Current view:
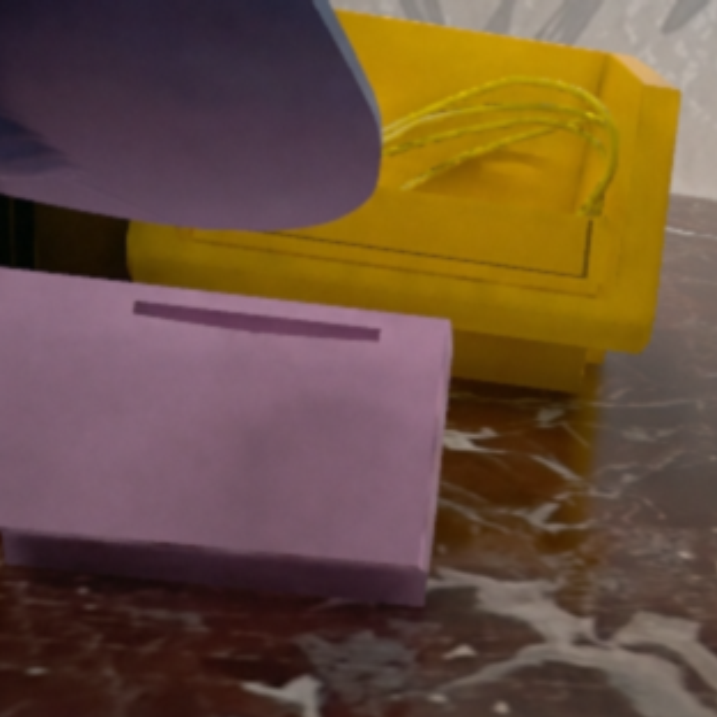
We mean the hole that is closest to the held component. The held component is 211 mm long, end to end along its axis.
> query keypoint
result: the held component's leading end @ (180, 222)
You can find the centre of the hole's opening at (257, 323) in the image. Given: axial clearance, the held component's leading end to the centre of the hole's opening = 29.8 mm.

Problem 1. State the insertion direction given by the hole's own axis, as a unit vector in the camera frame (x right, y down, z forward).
[-0.10, 0.14, 0.99]
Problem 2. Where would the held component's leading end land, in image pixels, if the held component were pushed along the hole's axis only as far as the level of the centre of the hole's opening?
(241, 295)
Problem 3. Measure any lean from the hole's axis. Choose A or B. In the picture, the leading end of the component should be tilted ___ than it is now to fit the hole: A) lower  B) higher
A
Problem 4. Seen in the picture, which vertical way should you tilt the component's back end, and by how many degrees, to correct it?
Up, 12°
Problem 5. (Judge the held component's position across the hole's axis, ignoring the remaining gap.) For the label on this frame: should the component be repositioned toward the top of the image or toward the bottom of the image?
Bottom
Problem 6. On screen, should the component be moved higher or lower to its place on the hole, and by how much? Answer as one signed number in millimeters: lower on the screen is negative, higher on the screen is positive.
-4.3 mm
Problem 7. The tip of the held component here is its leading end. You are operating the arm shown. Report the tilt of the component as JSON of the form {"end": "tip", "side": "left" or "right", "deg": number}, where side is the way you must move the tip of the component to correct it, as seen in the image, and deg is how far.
{"end": "tip", "side": "left", "deg": 2}
